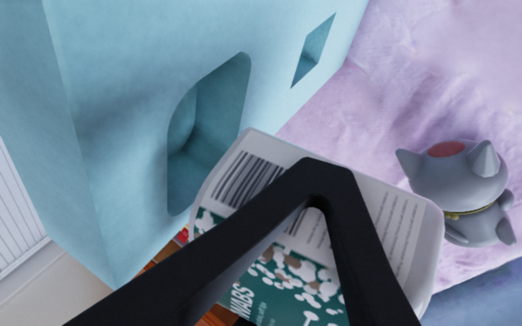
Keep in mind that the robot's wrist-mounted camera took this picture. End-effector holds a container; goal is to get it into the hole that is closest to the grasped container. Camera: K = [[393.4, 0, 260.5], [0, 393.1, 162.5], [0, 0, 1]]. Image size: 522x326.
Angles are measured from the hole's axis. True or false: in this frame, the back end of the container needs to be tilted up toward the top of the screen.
False
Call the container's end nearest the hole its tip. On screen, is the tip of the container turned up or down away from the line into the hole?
down
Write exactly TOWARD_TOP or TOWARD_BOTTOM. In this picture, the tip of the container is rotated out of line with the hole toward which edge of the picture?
TOWARD_BOTTOM
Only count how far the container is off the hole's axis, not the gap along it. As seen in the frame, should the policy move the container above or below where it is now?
Above
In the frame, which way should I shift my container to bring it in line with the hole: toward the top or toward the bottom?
top
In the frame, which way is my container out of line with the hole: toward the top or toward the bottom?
bottom
